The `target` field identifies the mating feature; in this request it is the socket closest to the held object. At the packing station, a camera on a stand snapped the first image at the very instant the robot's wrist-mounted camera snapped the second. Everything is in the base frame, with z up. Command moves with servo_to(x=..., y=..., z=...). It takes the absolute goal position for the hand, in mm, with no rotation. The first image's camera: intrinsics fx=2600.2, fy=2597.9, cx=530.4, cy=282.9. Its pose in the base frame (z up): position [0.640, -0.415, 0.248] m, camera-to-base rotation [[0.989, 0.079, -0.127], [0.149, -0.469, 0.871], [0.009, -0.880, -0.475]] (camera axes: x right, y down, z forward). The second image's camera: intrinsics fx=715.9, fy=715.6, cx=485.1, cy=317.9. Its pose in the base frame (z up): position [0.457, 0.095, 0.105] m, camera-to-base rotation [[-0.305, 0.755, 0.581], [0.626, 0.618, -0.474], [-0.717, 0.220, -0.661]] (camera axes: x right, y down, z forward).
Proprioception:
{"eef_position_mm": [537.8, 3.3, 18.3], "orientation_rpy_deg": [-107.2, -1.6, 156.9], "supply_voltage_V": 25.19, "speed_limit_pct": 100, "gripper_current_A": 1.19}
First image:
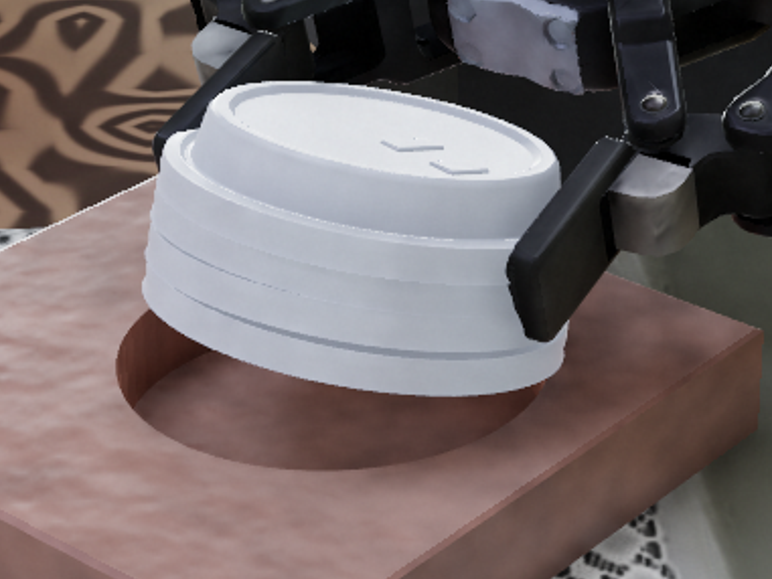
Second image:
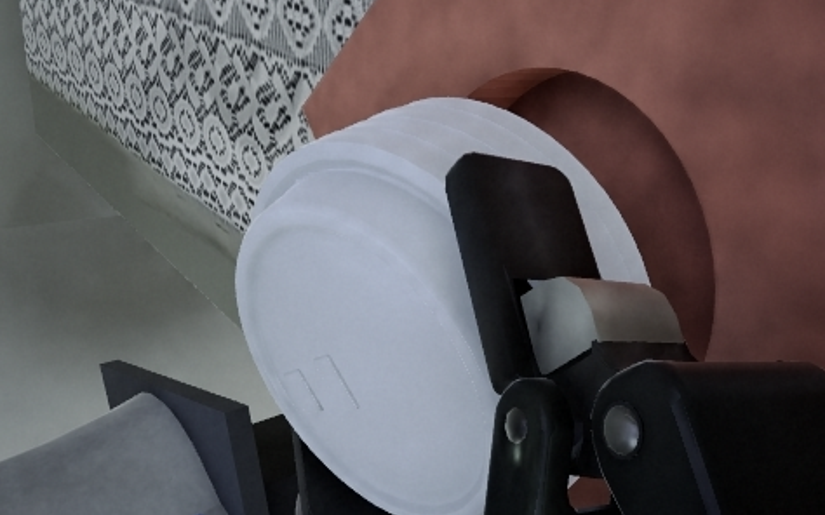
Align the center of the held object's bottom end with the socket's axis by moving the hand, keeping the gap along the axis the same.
servo_to(x=532.6, y=7.6, z=18.3)
